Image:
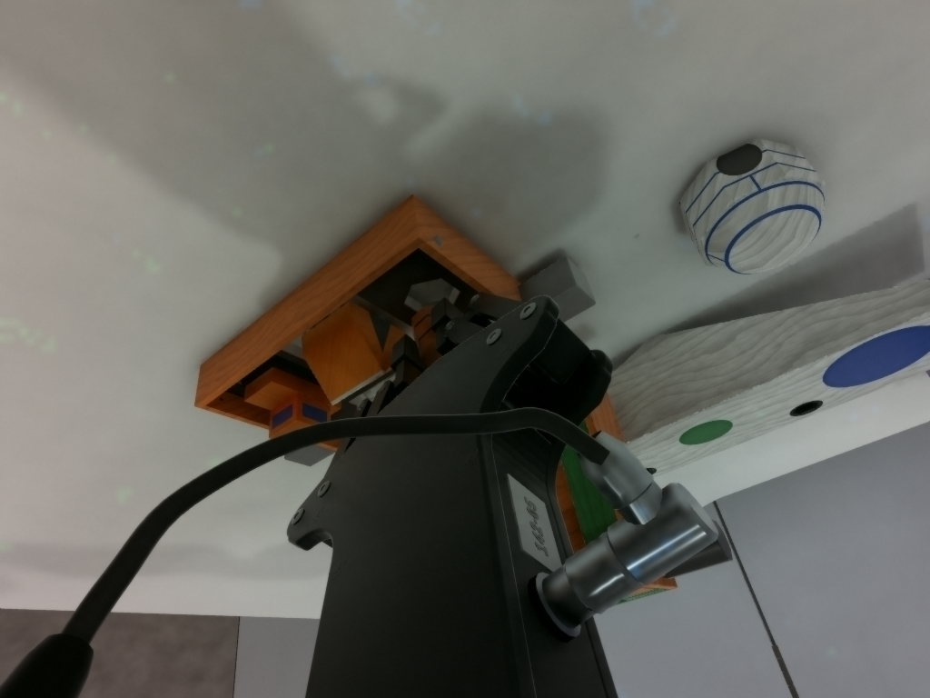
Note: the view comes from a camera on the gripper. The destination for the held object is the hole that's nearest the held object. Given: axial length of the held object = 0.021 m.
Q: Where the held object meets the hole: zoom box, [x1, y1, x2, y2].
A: [340, 250, 480, 390]
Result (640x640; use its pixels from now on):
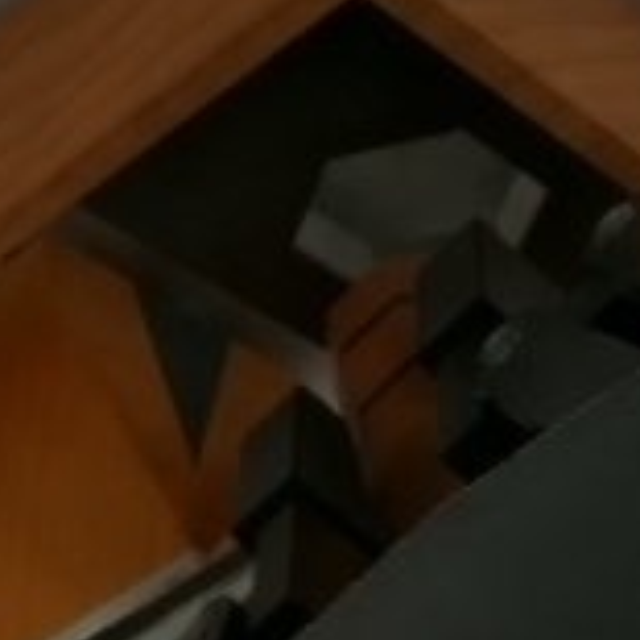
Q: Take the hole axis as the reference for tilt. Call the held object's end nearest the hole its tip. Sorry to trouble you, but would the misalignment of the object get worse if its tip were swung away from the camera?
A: Yes
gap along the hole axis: 2.5 mm
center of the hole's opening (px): (419, 220)
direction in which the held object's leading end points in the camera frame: [-0.24, -0.59, 0.77]
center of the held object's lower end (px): (419, 329)
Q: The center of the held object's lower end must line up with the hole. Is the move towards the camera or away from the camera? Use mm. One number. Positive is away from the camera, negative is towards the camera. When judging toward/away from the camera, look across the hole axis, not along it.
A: -10.2
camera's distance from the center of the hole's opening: 19.8 cm
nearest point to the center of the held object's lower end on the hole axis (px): (423, 245)
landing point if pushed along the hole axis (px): (415, 305)
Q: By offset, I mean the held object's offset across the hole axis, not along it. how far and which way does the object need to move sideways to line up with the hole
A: 1.3 mm right
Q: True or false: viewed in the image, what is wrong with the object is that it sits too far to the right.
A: False
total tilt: 18°
